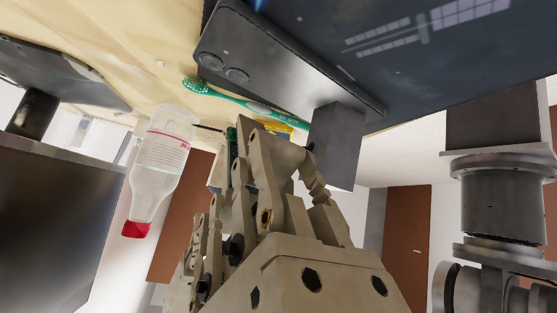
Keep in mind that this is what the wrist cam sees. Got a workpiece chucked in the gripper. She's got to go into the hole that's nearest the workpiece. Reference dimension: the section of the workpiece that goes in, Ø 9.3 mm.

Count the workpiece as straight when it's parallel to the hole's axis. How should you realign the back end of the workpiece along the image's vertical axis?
Tilt it up
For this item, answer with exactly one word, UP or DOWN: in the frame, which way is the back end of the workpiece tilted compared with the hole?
DOWN
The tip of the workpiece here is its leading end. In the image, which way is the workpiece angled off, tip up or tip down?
Tip up
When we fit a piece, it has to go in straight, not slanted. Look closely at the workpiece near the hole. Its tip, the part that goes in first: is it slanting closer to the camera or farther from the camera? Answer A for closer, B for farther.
B
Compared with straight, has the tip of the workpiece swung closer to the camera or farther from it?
farther
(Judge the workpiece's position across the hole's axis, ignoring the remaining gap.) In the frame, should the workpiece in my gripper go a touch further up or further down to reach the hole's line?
up
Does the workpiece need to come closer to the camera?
No.
